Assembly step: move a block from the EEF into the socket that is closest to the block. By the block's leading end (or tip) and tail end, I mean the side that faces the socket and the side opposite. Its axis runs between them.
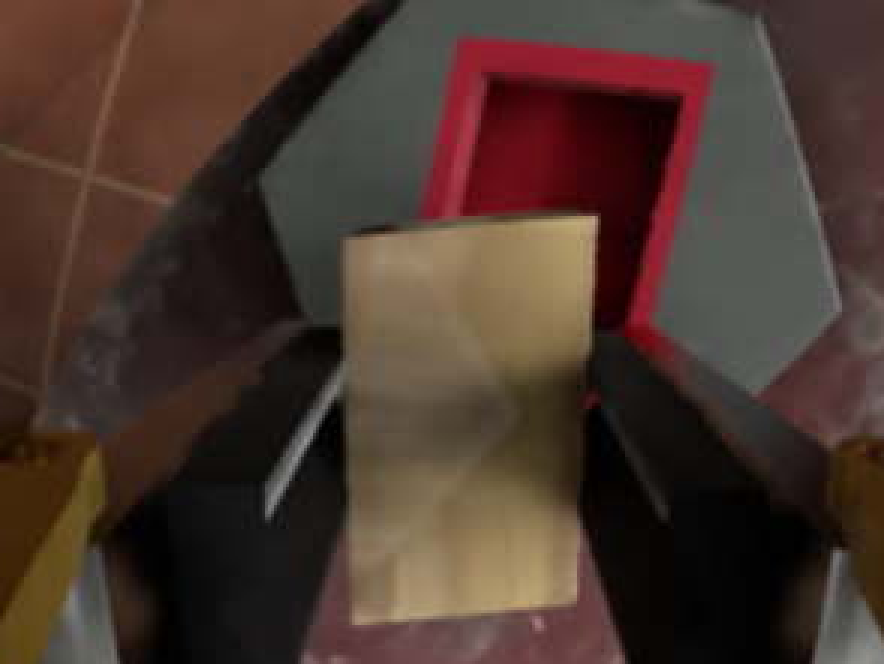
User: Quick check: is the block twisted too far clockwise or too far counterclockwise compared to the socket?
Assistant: counterclockwise
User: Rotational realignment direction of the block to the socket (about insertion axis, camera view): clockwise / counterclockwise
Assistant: clockwise
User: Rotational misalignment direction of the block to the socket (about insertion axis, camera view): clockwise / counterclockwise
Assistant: counterclockwise
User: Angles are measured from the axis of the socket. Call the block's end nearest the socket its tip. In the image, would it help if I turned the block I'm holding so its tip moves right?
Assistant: Yes
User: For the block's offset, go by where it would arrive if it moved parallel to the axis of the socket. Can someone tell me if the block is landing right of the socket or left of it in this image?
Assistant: It's landing left of it.
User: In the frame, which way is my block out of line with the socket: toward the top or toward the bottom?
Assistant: bottom
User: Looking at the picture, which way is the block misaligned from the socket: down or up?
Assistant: Down
